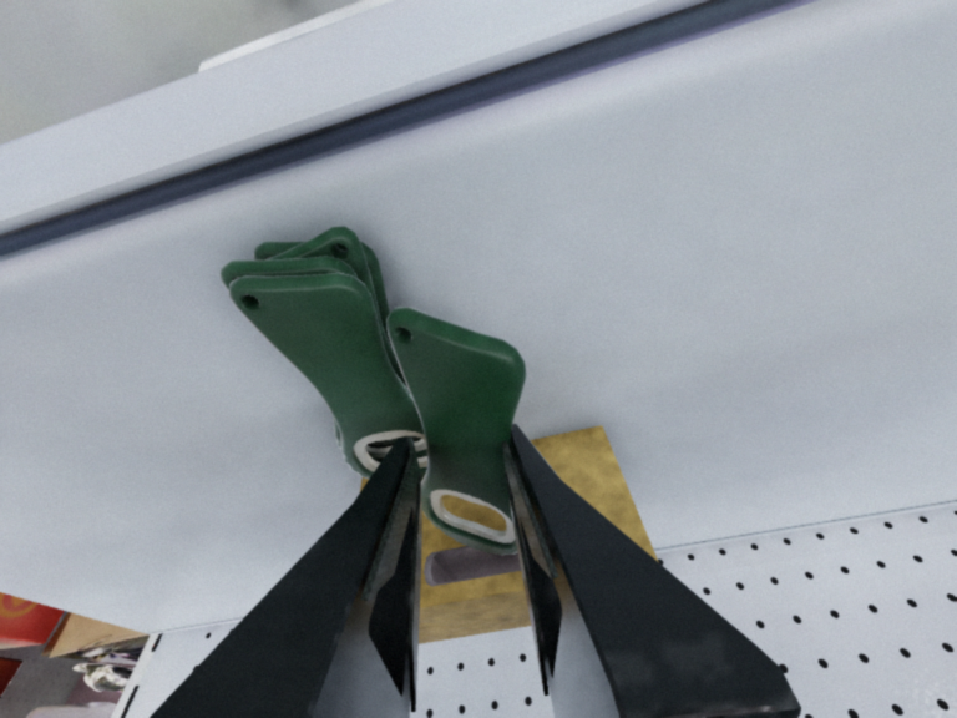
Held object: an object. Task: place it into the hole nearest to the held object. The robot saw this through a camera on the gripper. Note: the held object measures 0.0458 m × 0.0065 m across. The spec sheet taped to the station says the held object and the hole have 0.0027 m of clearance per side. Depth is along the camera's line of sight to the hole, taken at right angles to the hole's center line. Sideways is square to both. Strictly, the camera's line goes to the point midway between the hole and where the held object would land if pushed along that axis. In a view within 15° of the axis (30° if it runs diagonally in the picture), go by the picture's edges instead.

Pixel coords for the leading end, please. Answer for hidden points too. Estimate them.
(477, 544)
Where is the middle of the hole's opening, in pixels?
(489, 558)
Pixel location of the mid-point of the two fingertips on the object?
(462, 450)
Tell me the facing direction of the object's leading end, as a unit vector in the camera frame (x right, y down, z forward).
[0.07, 0.79, 0.61]
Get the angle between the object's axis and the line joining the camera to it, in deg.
27 degrees
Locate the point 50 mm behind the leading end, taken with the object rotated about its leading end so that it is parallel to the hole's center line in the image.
(441, 484)
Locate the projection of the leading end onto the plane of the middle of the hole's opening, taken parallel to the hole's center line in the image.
(481, 552)
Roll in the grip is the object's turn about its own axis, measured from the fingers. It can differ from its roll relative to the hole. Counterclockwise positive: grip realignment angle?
+25°
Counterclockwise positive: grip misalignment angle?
-25°
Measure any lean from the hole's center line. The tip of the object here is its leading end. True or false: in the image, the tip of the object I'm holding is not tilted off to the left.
False
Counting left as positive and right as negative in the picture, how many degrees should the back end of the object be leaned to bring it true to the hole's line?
11°
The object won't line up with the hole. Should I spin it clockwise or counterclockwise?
Spin it 25° counterclockwise.
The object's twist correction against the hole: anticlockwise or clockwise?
The twist correction is anticlockwise.
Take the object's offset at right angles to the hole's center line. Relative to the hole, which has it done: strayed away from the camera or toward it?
away
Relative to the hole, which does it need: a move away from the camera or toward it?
toward
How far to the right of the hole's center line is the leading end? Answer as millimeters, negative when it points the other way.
-2
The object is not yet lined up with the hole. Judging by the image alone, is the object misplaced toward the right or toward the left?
Toward the left
